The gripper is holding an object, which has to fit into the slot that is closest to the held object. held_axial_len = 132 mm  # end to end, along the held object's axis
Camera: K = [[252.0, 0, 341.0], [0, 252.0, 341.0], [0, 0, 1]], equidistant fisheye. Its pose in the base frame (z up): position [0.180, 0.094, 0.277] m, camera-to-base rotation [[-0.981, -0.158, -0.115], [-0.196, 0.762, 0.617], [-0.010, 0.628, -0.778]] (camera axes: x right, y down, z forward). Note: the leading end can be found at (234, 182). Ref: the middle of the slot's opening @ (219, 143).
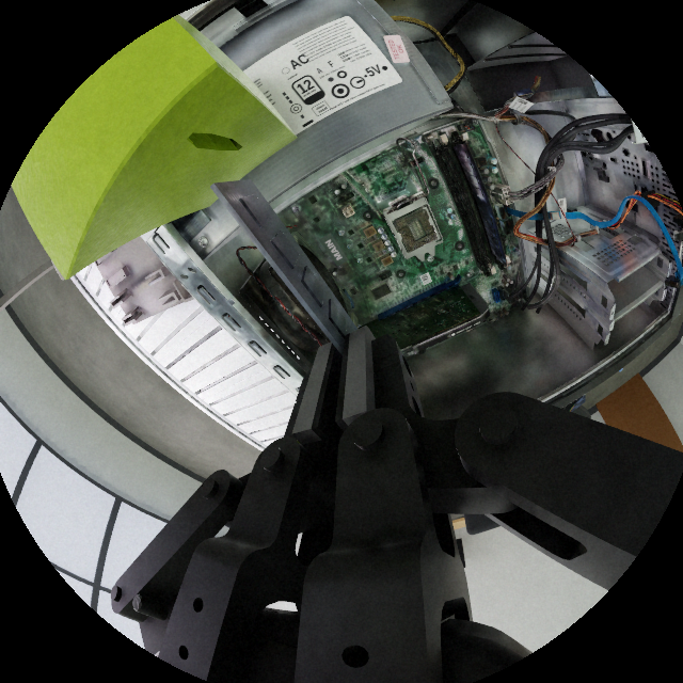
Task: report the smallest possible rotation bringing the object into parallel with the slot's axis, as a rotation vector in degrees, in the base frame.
[0, 0, 1]
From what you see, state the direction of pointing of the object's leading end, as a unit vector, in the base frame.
[0.67, -0.74, 0.00]
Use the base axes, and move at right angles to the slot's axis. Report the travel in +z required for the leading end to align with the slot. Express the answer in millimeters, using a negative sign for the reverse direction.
8.7
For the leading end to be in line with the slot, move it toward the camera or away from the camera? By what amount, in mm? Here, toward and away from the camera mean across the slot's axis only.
10.3 mm toward
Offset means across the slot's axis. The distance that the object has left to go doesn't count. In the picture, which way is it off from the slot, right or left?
left
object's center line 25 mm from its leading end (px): (285, 250)
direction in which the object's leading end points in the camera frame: [-0.51, -0.67, -0.54]
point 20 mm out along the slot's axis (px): (267, 204)
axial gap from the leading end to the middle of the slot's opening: 8.4 mm
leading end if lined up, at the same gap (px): (239, 168)
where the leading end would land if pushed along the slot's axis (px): (217, 160)
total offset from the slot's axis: 10.8 mm
